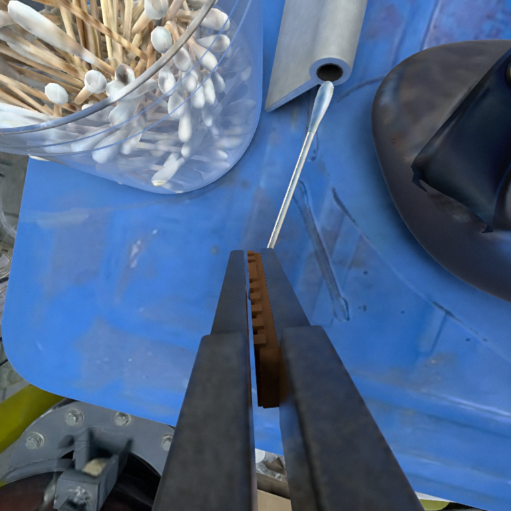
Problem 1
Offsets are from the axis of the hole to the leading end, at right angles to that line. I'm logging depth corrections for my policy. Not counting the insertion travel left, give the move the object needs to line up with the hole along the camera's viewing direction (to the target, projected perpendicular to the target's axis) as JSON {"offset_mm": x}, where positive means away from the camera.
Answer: {"offset_mm": 5}
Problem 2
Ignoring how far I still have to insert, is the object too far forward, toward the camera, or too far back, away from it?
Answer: It's too far forward.
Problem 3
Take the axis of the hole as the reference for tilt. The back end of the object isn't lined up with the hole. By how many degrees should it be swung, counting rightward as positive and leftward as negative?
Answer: +8°
